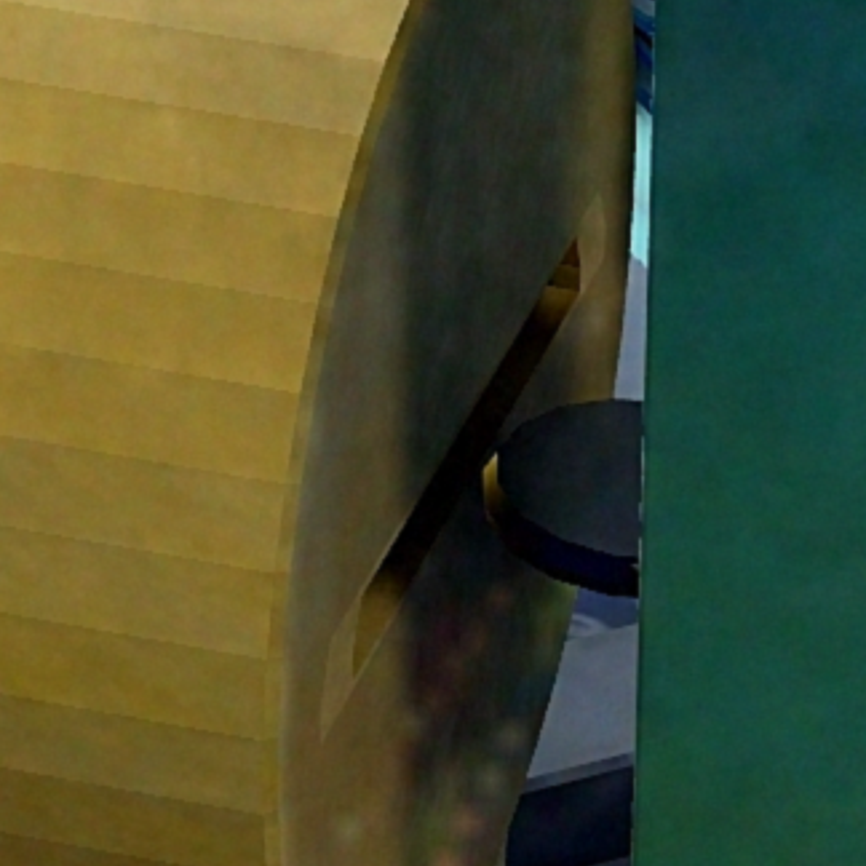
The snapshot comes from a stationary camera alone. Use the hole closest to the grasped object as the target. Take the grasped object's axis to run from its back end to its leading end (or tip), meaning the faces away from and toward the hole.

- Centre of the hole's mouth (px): [473, 440]
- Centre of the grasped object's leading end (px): [483, 467]
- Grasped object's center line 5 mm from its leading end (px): [570, 484]
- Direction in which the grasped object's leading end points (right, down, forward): [-0.98, -0.19, 0.03]
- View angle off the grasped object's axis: 83°
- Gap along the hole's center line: 1 mm
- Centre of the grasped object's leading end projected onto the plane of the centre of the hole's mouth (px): [461, 463]

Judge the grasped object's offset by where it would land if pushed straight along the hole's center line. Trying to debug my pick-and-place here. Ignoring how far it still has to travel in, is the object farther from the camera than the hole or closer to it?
Closer

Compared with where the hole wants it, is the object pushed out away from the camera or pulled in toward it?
Pulled in

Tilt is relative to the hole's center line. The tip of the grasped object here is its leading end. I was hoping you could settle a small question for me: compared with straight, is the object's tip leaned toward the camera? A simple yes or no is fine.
Yes

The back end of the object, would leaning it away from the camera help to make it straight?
No

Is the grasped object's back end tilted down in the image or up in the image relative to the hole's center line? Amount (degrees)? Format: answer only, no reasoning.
Down, 1°

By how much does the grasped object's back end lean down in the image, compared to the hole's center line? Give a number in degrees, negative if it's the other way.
+1

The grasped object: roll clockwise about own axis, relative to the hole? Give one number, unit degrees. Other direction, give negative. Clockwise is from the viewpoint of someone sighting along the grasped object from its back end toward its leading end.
0
